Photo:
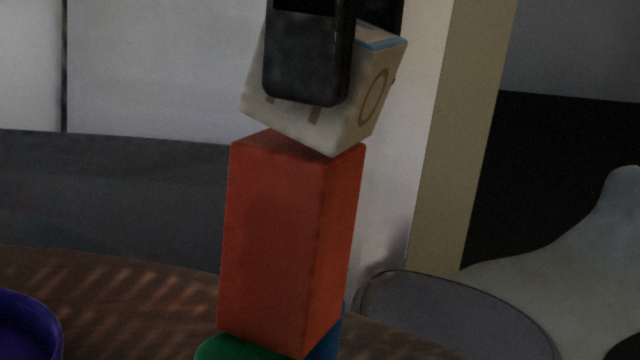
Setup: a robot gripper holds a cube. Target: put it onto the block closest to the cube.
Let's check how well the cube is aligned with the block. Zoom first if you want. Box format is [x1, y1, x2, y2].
[180, 10, 440, 270]
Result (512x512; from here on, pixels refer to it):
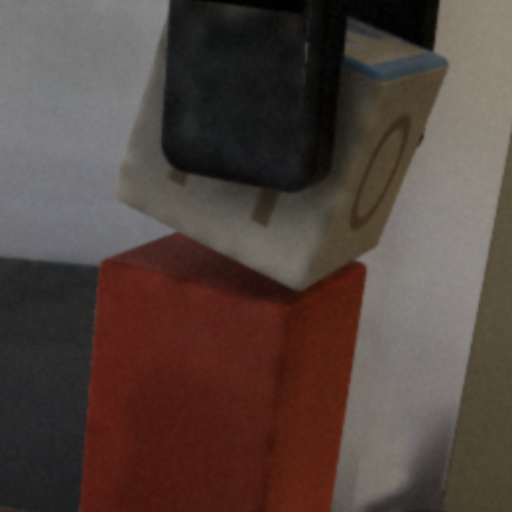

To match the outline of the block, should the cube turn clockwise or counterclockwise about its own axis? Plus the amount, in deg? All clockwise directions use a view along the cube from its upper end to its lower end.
clockwise, 1°

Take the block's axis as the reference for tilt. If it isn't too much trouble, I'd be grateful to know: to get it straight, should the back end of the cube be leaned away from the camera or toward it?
Away

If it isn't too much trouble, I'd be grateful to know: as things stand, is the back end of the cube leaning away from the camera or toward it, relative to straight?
Toward

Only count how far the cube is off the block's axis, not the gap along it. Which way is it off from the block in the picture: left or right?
Right

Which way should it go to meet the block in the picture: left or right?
Left

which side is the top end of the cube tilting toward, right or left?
right

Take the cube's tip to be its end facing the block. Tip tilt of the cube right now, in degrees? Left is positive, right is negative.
+12°

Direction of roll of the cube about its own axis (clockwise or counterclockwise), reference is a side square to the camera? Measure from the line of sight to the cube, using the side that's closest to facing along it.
clockwise

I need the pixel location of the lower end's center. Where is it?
(249, 225)

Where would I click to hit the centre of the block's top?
(238, 260)

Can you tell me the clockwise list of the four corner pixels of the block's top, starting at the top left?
(94, 257), (196, 220), (371, 262), (290, 308)

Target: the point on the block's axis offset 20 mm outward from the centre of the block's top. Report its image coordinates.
(254, 122)

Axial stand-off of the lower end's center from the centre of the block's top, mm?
4.8 mm

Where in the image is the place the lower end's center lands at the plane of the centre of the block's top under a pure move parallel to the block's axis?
(245, 257)

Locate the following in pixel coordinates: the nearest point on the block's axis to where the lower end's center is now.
(242, 227)
